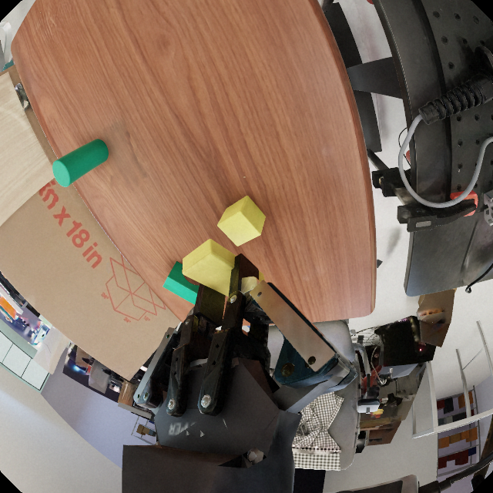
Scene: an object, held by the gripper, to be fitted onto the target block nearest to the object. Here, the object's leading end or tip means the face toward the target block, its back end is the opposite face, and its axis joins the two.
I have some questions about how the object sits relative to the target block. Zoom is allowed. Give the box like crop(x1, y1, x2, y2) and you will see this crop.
crop(150, 190, 280, 320)
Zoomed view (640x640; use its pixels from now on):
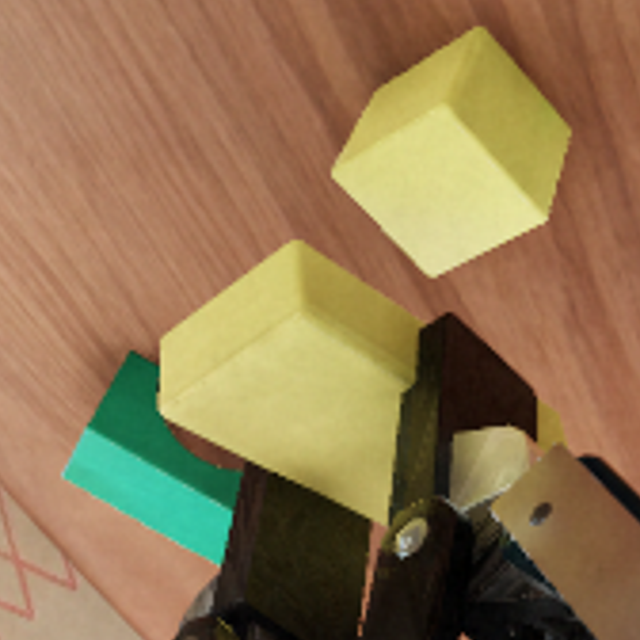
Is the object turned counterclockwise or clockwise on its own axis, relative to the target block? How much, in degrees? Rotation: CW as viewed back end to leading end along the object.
1° clockwise
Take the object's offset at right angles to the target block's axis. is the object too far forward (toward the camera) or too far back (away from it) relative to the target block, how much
too far back, 2.3 mm
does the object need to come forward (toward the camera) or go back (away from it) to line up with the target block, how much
forward, 2.3 mm
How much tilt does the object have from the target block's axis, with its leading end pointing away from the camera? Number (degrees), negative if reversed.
0
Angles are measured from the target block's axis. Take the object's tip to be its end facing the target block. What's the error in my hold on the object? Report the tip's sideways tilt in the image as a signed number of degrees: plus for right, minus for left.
-21°
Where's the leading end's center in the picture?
(371, 376)
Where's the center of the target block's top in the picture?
(436, 198)
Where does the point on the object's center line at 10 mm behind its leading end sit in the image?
(377, 430)
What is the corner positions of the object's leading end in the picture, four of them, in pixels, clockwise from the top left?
(157, 336), (296, 232), (561, 410), (428, 483)
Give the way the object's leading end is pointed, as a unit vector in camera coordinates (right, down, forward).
[-0.14, -0.74, 0.66]
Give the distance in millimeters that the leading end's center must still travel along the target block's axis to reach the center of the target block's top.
42.5 mm
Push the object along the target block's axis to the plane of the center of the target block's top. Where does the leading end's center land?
(437, 209)
